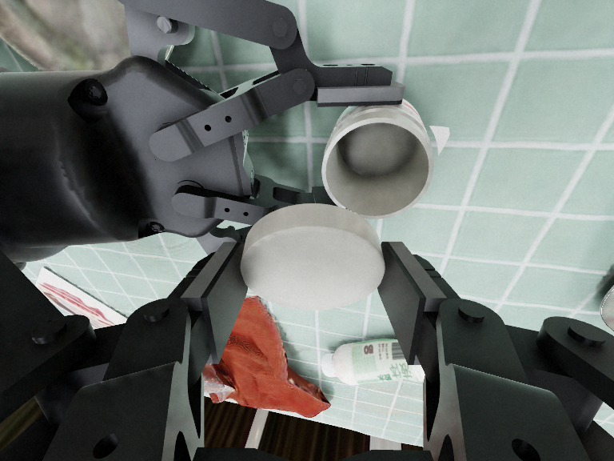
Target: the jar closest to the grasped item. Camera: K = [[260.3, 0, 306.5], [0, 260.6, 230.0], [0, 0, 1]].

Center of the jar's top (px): [374, 174]
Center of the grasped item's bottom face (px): [312, 253]
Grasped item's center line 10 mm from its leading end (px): [312, 274]
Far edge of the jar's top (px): [363, 218]
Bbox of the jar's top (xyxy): [322, 117, 434, 219]
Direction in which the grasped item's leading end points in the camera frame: [0.01, -0.73, 0.69]
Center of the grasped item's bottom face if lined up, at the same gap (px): [373, 212]
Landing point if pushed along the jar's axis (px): [324, 212]
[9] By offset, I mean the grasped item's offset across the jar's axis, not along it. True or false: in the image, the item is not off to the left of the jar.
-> False
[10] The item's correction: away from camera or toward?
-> Toward the camera.
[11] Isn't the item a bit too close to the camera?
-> No
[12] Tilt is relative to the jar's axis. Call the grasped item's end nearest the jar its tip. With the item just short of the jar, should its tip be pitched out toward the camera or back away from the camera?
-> Back away from the camera
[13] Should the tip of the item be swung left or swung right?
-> It should be swung right.
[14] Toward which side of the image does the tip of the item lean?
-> Left
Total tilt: 15 deg
